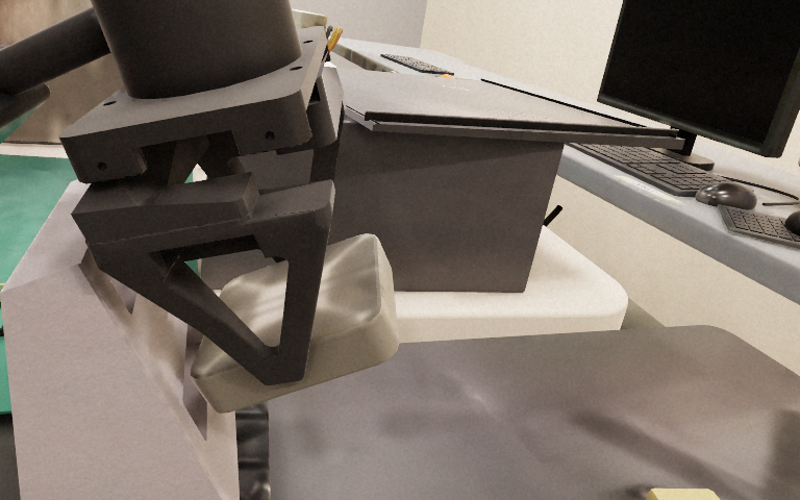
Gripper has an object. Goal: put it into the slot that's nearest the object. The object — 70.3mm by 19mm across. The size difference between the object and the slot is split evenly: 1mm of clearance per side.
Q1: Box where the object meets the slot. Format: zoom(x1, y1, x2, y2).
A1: zoom(120, 170, 450, 500)
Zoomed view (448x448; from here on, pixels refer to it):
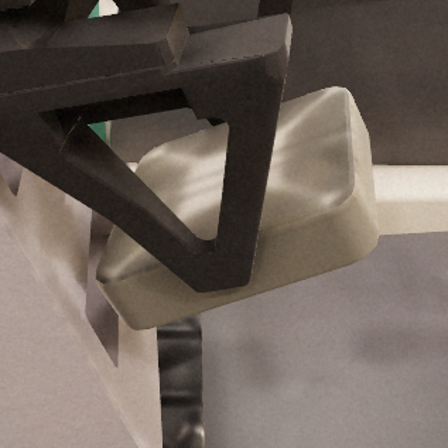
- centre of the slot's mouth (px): (104, 266)
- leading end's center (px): (131, 235)
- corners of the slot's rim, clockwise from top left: (93, 182), (119, 230), (118, 371), (84, 315)
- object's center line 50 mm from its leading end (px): (283, 184)
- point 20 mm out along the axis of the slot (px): (167, 242)
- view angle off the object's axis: 64°
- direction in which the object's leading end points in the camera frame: [-0.94, 0.32, 0.14]
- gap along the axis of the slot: 0.0115 m
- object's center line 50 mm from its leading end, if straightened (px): (286, 174)
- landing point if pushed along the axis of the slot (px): (94, 249)

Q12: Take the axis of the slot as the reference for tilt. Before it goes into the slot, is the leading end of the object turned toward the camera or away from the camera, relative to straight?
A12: away

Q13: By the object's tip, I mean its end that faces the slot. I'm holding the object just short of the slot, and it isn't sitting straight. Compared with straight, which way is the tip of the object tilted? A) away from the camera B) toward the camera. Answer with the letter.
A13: A

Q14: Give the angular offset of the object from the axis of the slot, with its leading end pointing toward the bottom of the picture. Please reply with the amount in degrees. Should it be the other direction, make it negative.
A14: -3

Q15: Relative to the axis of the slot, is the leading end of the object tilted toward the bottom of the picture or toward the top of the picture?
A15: up

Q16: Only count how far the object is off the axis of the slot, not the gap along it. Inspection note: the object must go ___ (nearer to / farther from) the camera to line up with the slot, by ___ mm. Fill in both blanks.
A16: Farther from, 3.5 mm

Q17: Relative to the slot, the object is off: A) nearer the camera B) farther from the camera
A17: A
